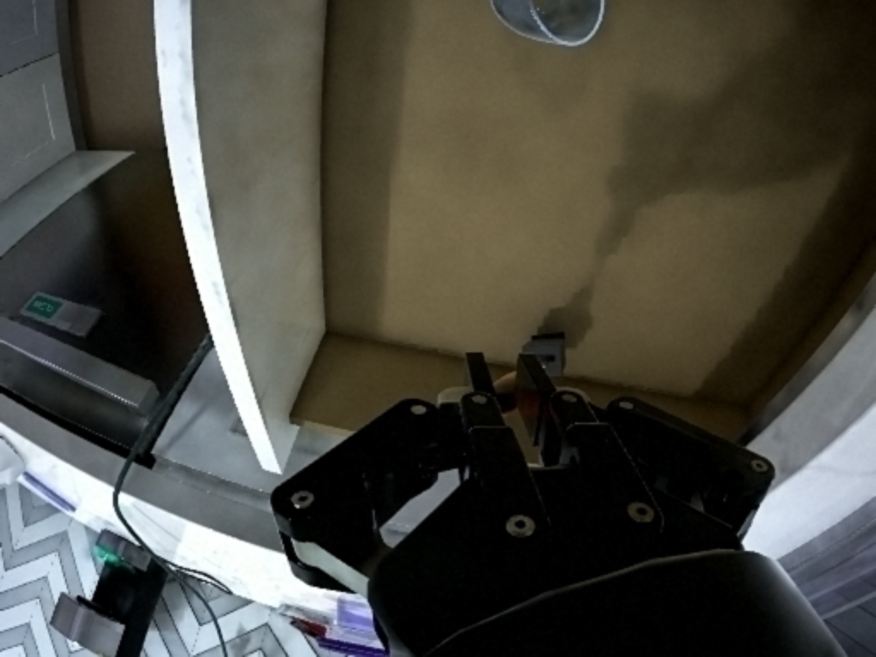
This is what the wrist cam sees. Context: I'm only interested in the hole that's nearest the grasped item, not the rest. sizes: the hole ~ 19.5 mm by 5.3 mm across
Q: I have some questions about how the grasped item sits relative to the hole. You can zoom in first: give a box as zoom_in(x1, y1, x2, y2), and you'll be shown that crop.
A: zoom_in(450, 280, 630, 460)
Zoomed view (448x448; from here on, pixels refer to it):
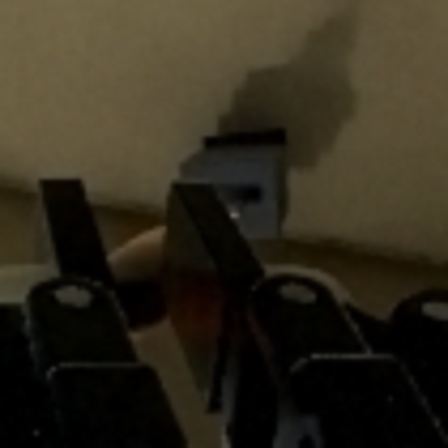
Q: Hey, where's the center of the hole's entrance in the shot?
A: x=230, y=194
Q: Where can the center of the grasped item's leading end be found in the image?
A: x=221, y=203
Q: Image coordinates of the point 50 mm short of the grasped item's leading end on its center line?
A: x=195, y=230
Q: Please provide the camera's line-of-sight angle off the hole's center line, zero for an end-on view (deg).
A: 10 deg
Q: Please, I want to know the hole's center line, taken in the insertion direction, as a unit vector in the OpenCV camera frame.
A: [0.35, -0.06, 0.94]
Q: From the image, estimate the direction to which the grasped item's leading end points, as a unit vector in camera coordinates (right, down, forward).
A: [0.36, -0.06, 0.93]
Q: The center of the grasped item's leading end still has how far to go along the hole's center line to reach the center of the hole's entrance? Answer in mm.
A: Unclear when looking along the axis: roughly 0 to 24 mm. A side view would help.
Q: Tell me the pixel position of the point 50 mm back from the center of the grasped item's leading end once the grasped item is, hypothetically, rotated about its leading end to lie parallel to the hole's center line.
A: x=198, y=231
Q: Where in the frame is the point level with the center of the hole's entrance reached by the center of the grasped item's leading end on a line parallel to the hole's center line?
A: x=226, y=197
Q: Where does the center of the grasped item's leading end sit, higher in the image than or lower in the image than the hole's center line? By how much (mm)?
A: Lower, 1.0 mm
